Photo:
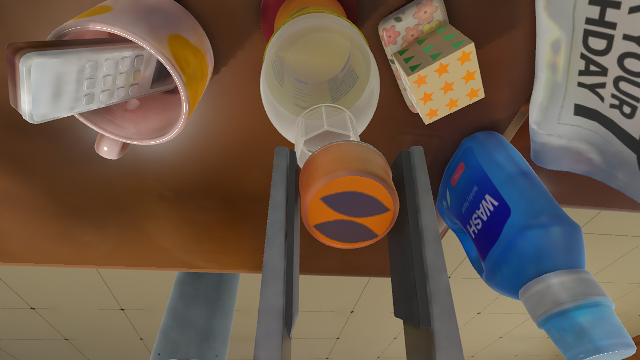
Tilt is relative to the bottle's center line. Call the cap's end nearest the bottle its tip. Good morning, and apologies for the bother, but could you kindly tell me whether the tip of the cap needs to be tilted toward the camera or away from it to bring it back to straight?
Toward

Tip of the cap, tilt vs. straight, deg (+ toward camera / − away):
-13.2°

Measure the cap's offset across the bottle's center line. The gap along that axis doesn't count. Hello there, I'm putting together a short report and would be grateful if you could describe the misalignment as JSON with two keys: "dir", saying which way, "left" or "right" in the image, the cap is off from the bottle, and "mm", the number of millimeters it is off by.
{"dir": "right", "mm": 4.6}
